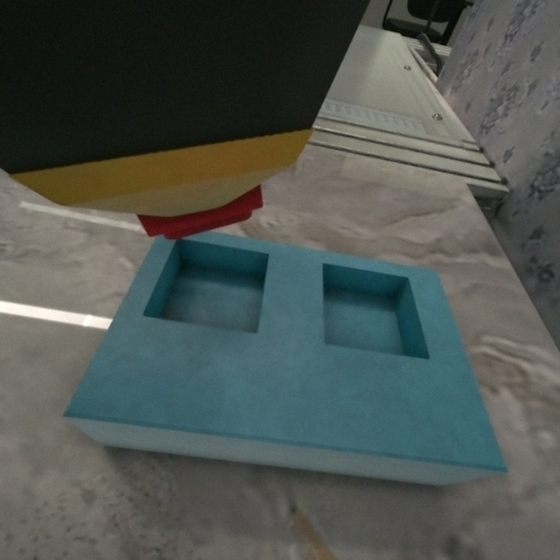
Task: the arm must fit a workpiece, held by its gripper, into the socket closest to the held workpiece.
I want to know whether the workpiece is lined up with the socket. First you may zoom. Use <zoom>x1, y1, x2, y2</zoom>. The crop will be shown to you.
<zoom>60, 190, 310, 440</zoom>
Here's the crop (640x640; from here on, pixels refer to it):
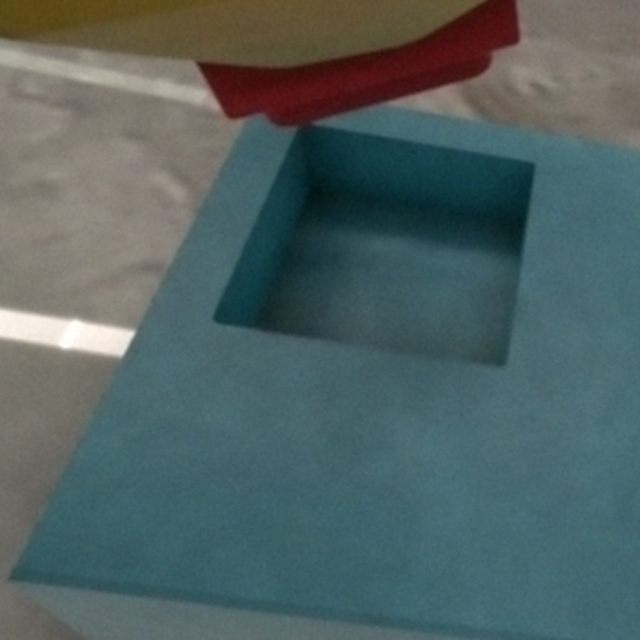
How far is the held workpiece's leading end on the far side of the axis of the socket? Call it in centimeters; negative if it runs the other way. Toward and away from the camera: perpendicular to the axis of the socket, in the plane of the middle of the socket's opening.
1.4
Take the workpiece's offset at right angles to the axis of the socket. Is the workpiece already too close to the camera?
No
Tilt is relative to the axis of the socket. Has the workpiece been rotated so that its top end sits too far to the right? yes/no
no
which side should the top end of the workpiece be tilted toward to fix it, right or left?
right
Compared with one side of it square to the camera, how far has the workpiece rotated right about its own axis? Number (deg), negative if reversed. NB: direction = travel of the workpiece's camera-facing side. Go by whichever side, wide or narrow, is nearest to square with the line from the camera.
0
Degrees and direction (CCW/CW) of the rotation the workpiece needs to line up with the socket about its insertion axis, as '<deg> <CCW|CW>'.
24 CW
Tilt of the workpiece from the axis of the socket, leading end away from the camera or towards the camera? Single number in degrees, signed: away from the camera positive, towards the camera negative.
2
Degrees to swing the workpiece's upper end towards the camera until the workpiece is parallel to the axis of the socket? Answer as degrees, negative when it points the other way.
-2
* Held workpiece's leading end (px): (365, 32)
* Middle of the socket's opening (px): (393, 232)
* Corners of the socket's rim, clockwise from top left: (300, 121), (536, 162), (506, 368), (209, 322)
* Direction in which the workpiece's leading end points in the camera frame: [0.04, 0.58, 0.81]
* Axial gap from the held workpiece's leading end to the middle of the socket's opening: 2.2 cm
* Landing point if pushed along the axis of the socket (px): (371, 160)
